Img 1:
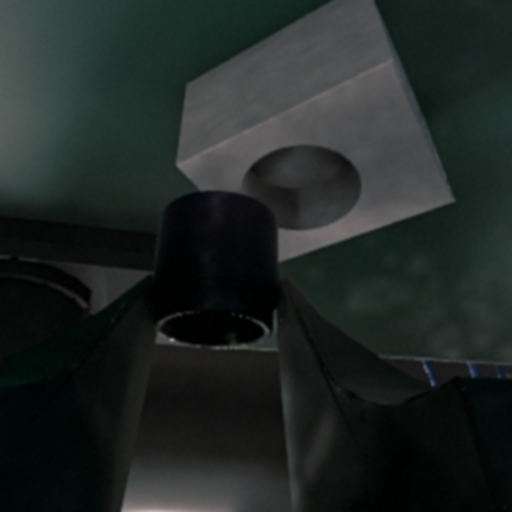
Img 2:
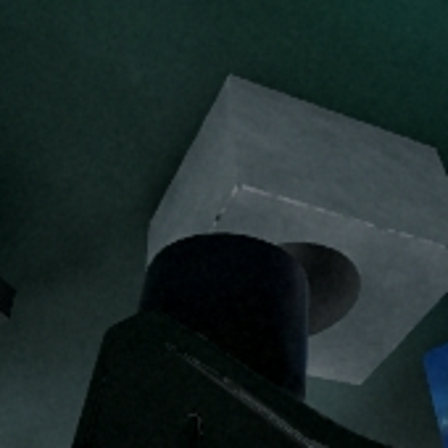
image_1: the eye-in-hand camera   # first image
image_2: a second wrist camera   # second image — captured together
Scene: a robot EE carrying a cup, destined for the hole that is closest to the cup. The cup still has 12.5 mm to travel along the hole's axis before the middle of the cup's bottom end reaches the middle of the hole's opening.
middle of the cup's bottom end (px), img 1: (219, 222)
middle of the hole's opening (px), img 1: (300, 191)
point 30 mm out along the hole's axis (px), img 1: (307, 265)
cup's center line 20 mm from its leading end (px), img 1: (217, 279)
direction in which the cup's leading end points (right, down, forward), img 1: [0.03, -0.87, 0.50]
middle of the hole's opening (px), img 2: (286, 295)
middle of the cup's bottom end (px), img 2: (227, 282)
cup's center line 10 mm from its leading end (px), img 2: (222, 321)
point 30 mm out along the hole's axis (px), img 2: (300, 399)
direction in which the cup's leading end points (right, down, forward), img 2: [0.04, -0.68, 0.73]
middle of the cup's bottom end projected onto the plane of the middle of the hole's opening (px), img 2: (225, 242)
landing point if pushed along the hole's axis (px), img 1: (220, 194)
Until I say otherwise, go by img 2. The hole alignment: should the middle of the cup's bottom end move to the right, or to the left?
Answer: right
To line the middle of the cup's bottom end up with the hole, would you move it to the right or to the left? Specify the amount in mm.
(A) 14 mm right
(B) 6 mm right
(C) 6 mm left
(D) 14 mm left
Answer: A
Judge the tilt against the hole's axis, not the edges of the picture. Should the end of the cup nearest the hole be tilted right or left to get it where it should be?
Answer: left
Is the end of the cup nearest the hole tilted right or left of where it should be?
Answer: right
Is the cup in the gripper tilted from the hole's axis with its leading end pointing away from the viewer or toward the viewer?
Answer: toward
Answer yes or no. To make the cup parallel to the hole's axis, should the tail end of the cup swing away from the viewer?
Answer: no
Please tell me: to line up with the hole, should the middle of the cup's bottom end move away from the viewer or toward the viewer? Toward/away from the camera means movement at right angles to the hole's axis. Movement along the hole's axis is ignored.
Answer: away
